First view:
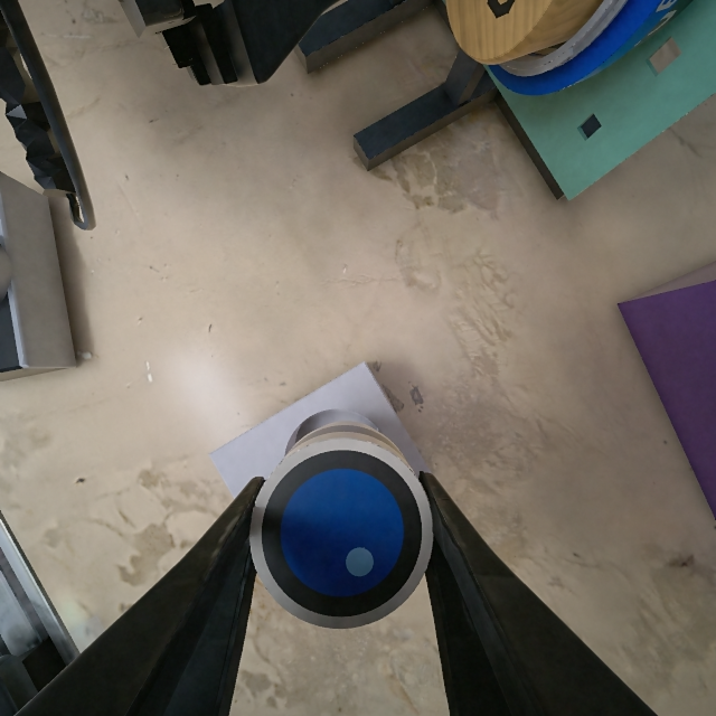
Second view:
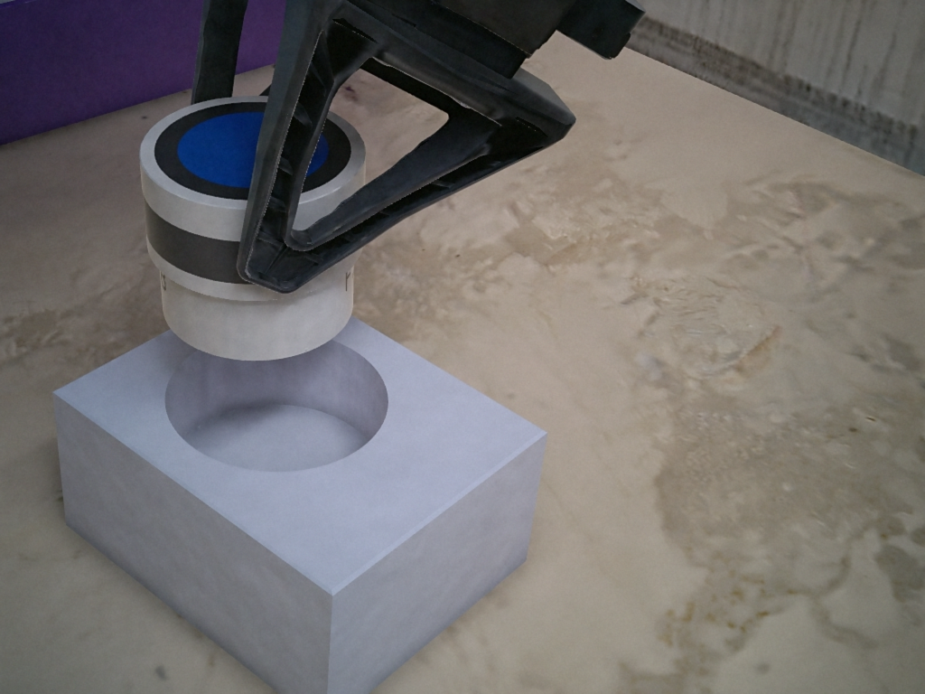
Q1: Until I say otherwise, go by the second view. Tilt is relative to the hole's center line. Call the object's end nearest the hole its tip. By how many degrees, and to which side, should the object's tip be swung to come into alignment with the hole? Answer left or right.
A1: 2 degrees, left

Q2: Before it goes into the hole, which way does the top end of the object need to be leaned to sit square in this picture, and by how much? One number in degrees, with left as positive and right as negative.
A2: -2°

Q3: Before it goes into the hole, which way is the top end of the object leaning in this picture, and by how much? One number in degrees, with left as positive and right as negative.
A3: 2°

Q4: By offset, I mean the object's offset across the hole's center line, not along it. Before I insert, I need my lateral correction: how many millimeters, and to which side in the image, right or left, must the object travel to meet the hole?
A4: 5 mm, right

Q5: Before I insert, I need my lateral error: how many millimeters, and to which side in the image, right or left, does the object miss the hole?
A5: 5 mm, left

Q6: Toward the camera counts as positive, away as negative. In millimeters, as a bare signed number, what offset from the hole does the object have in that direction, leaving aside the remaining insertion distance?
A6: -5

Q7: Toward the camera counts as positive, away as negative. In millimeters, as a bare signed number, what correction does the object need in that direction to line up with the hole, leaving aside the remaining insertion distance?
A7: 5
